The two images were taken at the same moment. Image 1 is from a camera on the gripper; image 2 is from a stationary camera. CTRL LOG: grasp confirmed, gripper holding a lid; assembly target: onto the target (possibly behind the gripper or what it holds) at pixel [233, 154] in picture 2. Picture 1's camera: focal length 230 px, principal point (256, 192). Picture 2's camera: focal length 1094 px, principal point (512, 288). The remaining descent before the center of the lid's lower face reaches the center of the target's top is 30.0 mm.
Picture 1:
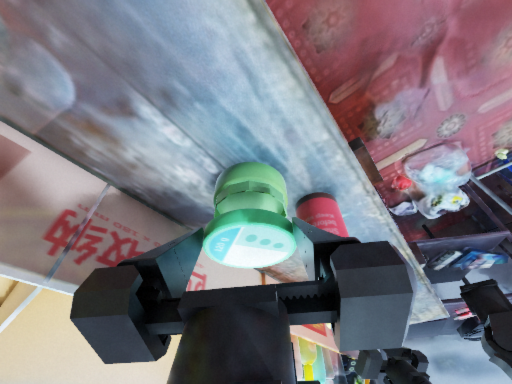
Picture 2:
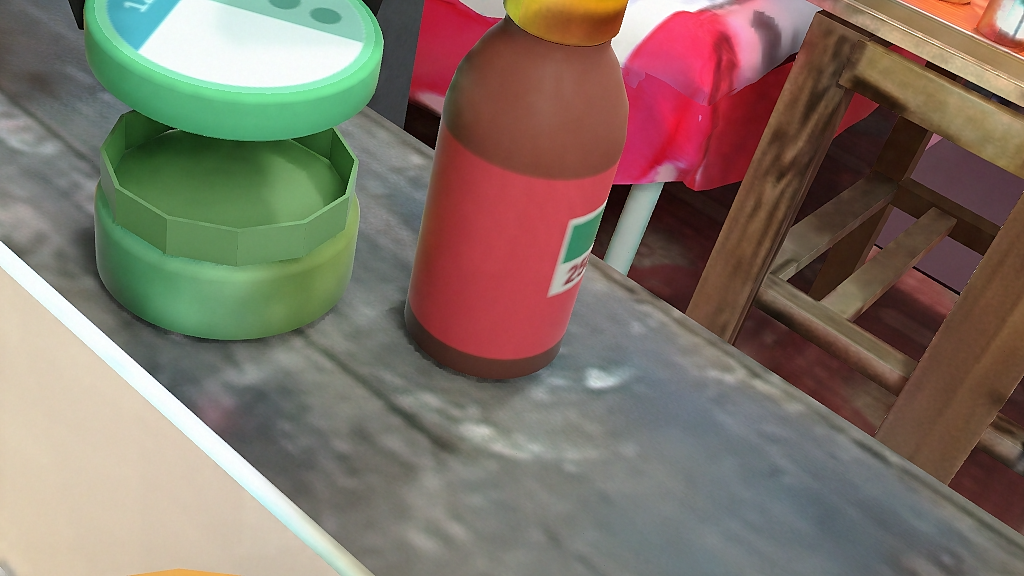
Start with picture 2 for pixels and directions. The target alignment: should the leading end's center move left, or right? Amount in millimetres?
right, 0.8 mm

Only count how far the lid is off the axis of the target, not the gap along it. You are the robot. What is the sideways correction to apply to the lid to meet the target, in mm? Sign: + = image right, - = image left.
+0.8 mm

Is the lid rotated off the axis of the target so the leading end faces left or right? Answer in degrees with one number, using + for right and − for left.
-1

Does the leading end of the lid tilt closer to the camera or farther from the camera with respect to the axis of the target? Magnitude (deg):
farther, 3 degrees

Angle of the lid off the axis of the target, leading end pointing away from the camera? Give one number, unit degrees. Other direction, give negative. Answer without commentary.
+3

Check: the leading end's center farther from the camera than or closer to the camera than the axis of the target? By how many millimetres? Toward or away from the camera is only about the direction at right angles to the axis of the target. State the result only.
farther, 8.2 mm

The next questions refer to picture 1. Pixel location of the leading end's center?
(249, 234)

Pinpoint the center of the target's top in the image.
(250, 216)

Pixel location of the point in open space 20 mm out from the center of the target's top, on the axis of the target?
(250, 231)

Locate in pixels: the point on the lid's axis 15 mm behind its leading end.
(249, 248)

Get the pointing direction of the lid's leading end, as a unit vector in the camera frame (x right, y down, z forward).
[-0.02, -0.74, 0.67]

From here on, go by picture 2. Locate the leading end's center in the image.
(236, 60)

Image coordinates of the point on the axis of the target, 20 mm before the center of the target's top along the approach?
(236, 101)

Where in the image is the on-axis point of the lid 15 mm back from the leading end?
(239, 18)

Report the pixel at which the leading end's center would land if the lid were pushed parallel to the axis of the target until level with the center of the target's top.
(232, 140)

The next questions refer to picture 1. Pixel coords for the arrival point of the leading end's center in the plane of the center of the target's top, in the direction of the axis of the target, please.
(250, 211)

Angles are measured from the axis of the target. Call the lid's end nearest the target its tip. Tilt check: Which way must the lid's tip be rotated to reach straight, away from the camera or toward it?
The tip must be rotated 3° away from the camera.
